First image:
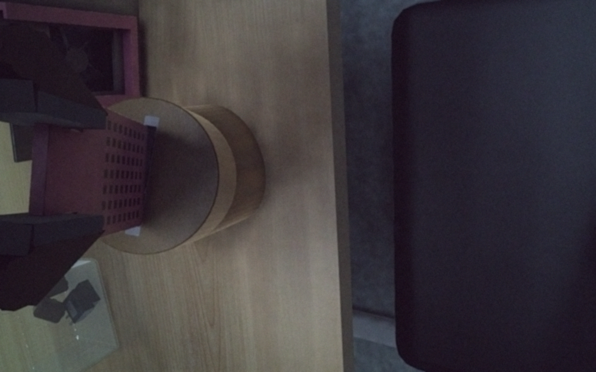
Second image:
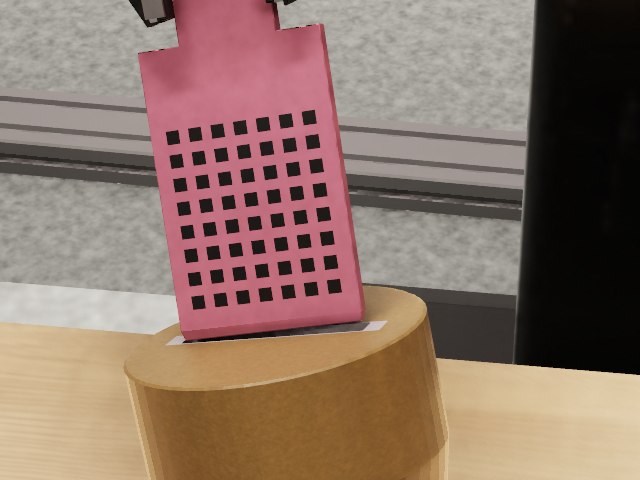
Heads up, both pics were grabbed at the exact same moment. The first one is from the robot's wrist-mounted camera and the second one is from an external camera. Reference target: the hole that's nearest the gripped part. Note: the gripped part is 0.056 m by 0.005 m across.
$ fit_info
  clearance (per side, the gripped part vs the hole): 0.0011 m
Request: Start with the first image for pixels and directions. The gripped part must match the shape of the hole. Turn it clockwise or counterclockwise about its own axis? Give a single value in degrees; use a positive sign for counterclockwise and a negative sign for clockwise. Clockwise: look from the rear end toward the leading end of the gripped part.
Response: -6
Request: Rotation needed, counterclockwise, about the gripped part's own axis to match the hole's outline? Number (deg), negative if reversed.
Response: -6
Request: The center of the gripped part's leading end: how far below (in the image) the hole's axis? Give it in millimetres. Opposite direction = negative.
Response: -0.1
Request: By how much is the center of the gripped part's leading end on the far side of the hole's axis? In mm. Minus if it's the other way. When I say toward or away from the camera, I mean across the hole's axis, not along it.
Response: -0.1
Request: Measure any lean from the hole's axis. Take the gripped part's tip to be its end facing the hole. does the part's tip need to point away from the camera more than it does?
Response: no
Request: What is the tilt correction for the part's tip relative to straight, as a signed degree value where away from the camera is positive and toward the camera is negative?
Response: -10°
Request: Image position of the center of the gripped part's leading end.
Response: (141, 175)
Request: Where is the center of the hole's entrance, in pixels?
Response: (142, 175)
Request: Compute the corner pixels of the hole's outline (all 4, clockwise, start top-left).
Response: (144, 124), (156, 126), (139, 227), (127, 224)
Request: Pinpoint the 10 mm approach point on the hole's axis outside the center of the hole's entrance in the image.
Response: (133, 175)
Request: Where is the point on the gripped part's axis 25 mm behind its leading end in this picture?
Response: (127, 174)
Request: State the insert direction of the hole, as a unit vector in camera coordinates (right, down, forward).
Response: [0.11, 0.00, 0.99]
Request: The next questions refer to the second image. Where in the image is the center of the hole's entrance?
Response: (274, 333)
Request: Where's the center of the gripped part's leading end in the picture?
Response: (273, 330)
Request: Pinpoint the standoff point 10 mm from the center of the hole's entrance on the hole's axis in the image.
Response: (267, 300)
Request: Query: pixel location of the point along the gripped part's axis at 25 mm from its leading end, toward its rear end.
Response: (261, 246)
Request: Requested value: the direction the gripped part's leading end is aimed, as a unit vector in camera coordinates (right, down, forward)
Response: [0.15, 0.99, 0.07]
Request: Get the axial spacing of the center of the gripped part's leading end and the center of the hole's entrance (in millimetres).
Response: 0.8
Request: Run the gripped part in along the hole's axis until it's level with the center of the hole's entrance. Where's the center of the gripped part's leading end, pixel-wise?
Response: (274, 333)
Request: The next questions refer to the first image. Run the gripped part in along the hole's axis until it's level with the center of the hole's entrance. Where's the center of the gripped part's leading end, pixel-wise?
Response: (142, 175)
